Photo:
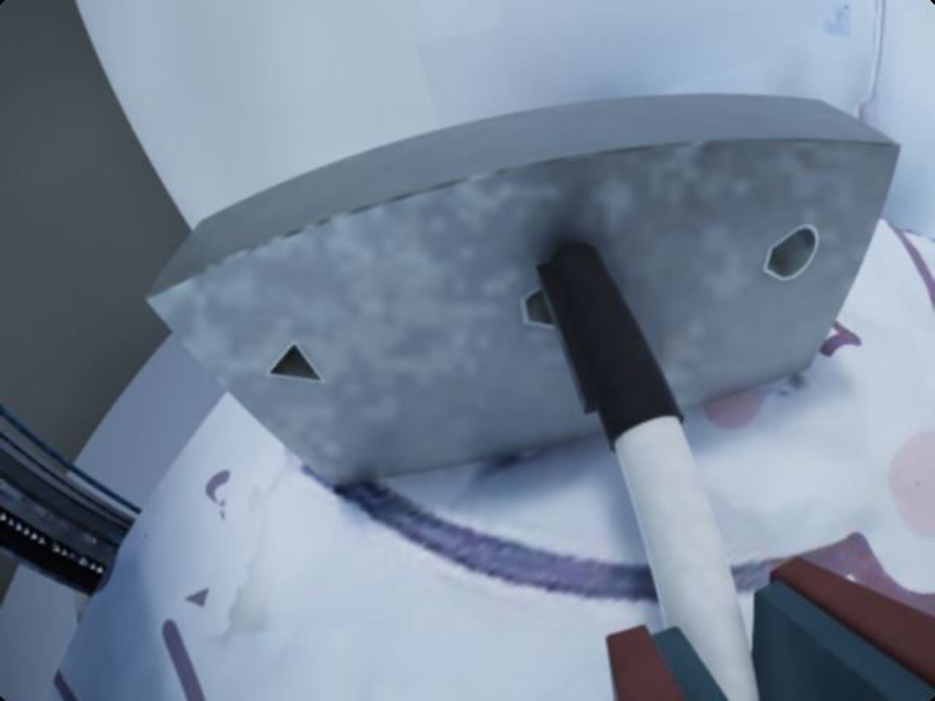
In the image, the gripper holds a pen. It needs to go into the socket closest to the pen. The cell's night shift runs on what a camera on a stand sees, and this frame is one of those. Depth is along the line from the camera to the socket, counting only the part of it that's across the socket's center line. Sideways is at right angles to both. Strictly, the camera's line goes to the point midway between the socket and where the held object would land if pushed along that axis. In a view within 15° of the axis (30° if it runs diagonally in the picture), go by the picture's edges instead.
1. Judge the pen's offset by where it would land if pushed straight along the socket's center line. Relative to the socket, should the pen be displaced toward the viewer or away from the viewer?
Away from the viewer

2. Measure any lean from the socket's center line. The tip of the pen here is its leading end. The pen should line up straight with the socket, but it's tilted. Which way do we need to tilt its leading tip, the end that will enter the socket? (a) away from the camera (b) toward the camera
a

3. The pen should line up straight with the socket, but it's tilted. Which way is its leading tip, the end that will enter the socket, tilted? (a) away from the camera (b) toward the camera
b
